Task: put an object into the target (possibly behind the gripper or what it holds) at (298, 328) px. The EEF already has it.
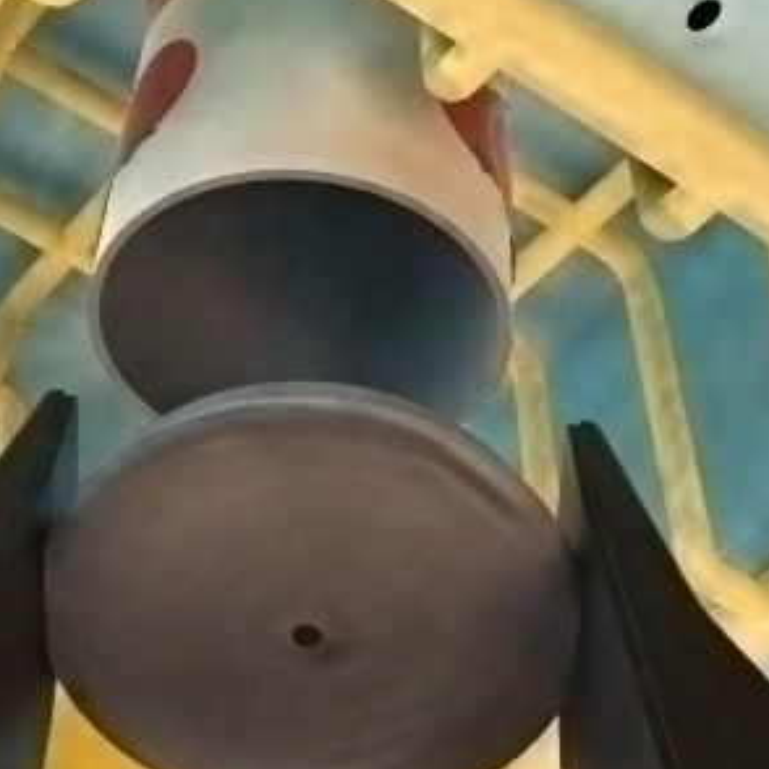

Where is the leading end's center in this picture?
x=312, y=569
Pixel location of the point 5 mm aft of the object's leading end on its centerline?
x=309, y=611
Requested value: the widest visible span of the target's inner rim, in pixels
404 px
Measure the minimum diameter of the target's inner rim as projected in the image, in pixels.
286 px
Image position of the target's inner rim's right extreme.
x=501, y=344
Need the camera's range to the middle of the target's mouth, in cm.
19.8 cm
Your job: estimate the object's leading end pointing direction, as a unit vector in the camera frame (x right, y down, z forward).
[0.08, -0.46, 0.88]
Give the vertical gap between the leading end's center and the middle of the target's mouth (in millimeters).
35.4 mm
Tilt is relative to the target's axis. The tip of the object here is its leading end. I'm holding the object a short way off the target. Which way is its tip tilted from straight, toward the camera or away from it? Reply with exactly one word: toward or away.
away
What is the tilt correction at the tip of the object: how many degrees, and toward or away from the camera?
9° toward the camera
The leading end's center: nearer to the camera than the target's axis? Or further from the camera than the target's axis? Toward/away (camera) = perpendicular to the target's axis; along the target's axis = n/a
Nearer
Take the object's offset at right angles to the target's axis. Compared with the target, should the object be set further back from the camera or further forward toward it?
Further back
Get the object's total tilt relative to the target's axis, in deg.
9°
